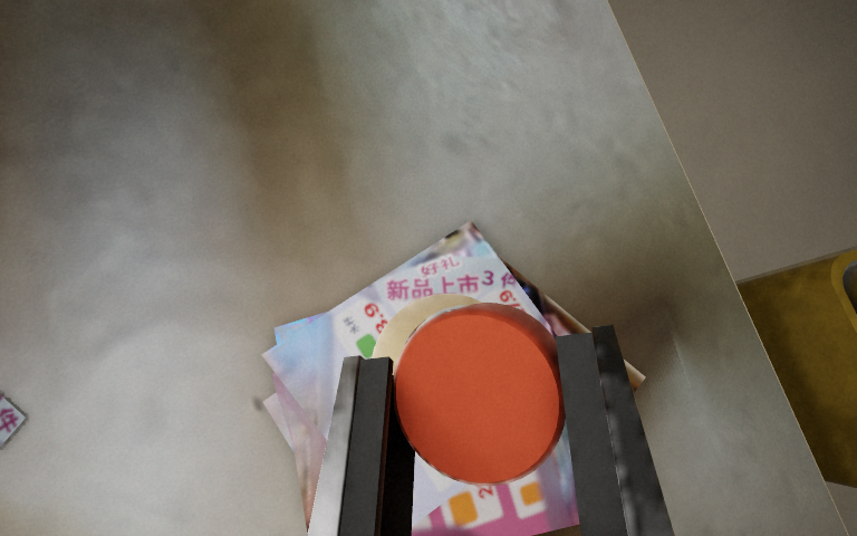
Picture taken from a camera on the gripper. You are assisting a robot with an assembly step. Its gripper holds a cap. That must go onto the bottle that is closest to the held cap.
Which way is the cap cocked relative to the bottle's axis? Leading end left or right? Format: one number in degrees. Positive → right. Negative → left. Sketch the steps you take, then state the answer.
Leading end at [489, 378]
20 mm back along its center line: [472, 398]
If it were straight, that would be at [508, 378]
The difference has a component of 34.1 px left
At about 4.44 px/mm, that's 34.1 / 4.44 = 7.7 mm
Its rear end leans asin(7.7 / 20) = 23° that way, so its leading end points right
So: 23

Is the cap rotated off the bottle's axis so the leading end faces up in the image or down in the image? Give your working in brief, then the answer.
Leading end at [489, 378]
20 mm back along its center line: [472, 398]
If it were straight, that would be at [508, 378]
The difference has a component of 20.2 px down in the image
At about 4.65 px/mm, that's 20.2 / 4.65 = 4.3 mm
Its rear end leans asin(4.3 / 20) = 12° that way, so its leading end points up in the image
So: up

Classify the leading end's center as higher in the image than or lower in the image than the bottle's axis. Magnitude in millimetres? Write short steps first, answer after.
Leading end at [489, 378], bottle at [466, 366]
Gap along the axis ≈ 11.3 mm
Pushed straight on, it lands at [481, 378]
Its miss has a component of 11.8 px down in the image
Scale that way ≈ 3.57 px/mm
Offset = 11.8 / 3.57 = 3.3 mm
So: lower, 3.3 mm

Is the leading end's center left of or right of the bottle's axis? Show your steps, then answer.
Leading end at [489, 378], bottle at [466, 366]
Gap along the axis ≈ 11.3 mm
Pushed straight on, it lands at [481, 378]
Its miss has a component of 14.5 px right
Scale that way ≈ 3.45 px/mm
Offset = 14.5 / 3.45 = 4.2 mm
So: right
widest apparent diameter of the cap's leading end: 157 px
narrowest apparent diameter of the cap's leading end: 145 px
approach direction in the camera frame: [-0.08, 0.23, 0.97]
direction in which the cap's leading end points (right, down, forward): [0.31, 0.00, 0.95]
